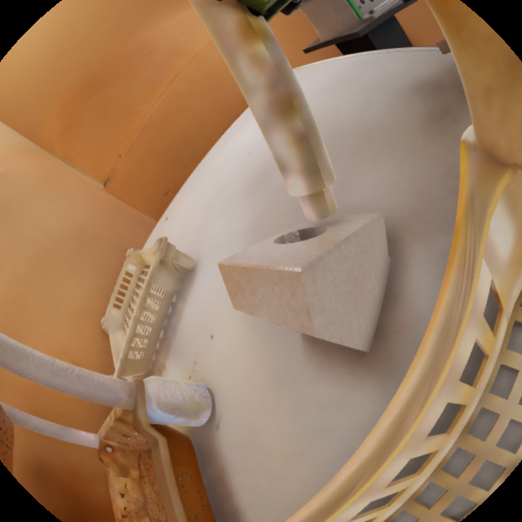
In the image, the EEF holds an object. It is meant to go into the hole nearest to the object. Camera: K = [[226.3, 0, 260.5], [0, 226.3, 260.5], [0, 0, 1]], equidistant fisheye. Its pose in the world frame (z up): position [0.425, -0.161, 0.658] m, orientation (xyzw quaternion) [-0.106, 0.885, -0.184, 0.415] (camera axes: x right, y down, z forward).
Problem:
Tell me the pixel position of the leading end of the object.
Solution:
[321, 211]

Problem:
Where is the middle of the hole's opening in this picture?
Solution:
[300, 234]

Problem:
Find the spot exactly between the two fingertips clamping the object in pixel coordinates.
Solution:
[228, 13]

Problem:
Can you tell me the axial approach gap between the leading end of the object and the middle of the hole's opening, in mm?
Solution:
4.6 mm

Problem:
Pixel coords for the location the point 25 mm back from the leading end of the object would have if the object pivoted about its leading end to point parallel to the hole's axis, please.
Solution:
[305, 151]

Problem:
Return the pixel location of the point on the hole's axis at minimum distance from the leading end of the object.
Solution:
[297, 222]

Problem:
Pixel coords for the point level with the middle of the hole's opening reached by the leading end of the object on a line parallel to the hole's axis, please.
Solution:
[324, 222]

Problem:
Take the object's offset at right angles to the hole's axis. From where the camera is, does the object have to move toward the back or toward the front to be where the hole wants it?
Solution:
front

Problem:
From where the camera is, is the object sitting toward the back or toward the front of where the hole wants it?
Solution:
back

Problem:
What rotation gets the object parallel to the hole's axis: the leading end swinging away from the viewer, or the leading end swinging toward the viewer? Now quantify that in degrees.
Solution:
toward, 17°

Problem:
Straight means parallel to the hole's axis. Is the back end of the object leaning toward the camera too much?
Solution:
Yes

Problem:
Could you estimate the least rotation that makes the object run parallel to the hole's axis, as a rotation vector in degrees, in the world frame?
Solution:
[17, 4, 4]

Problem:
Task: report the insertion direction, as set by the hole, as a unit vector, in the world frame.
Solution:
[0.00, 0.68, -0.73]

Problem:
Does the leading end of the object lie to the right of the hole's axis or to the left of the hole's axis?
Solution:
right

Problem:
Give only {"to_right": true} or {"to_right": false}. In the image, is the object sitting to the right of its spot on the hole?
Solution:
{"to_right": true}

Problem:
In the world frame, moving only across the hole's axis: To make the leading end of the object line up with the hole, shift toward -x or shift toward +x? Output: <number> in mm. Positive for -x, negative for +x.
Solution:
-0.2
